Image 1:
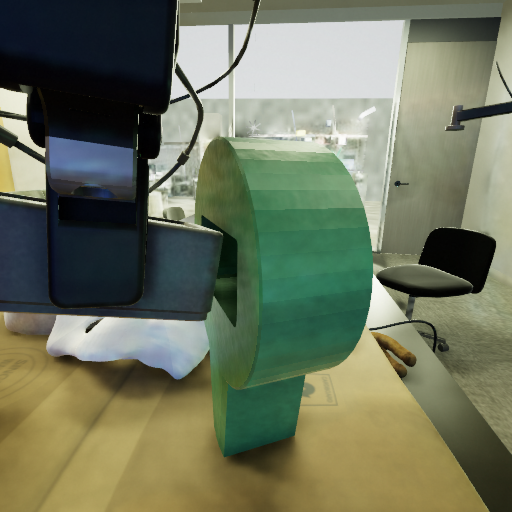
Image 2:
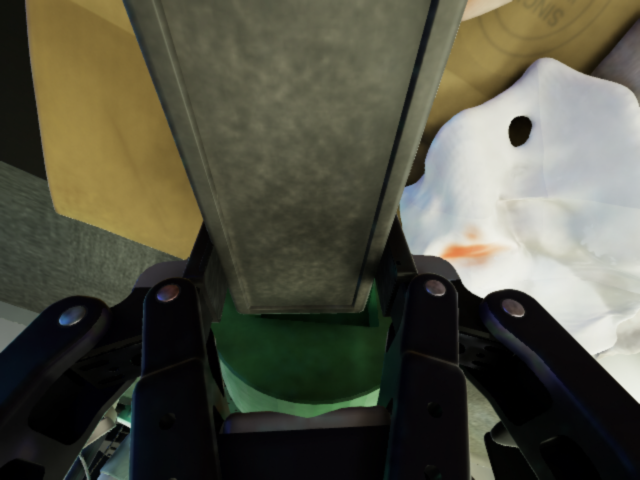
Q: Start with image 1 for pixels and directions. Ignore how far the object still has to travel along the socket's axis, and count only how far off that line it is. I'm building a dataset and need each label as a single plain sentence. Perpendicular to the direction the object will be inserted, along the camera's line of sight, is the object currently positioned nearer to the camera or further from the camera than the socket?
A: It is positioned nearer to the camera.

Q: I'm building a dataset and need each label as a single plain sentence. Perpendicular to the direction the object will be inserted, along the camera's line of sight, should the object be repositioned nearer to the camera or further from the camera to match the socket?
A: It should be repositioned further from the camera.

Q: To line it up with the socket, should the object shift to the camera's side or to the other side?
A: the other side

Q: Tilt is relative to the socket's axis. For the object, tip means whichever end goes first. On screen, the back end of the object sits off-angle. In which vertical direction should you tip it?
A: Down

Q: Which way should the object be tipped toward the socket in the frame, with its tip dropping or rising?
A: rising

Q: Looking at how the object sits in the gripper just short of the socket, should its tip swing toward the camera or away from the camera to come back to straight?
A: Its tip should swing 2° toward the camera.

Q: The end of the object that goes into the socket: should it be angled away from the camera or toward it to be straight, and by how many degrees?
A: Toward the camera, 2°
